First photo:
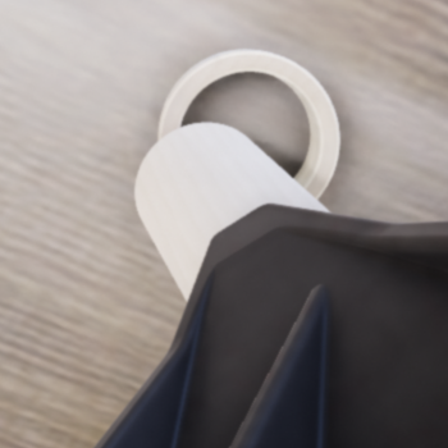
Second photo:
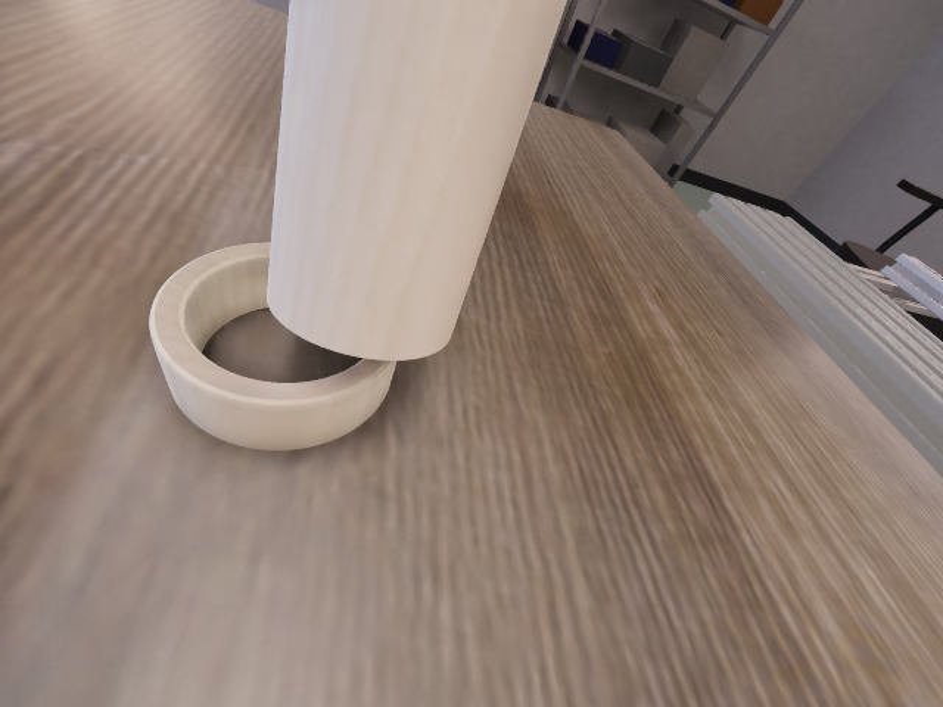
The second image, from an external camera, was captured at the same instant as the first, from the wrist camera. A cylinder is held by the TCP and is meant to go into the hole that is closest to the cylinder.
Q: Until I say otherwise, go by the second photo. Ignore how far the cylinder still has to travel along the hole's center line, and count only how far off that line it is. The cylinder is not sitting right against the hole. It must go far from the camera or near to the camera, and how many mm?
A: Far from the camera, by 7 mm.

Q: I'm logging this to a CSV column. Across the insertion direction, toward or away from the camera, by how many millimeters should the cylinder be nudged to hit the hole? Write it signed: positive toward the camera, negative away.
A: -7

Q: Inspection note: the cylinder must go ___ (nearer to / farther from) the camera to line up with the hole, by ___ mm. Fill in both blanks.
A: Farther from, 7 mm

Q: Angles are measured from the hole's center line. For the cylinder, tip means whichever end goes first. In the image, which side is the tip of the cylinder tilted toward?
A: Left

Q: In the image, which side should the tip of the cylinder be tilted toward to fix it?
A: Right

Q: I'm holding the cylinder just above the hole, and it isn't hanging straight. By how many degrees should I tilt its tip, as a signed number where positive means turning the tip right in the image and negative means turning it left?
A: 4.1°

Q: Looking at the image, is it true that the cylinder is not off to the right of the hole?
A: No

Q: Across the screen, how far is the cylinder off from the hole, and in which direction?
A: 12 mm to the right

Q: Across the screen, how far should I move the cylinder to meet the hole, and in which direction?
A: 12 mm to the left

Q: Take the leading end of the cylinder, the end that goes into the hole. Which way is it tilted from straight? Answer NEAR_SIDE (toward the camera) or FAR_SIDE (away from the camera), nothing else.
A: NEAR_SIDE

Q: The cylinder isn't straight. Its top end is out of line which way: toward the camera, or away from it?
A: away
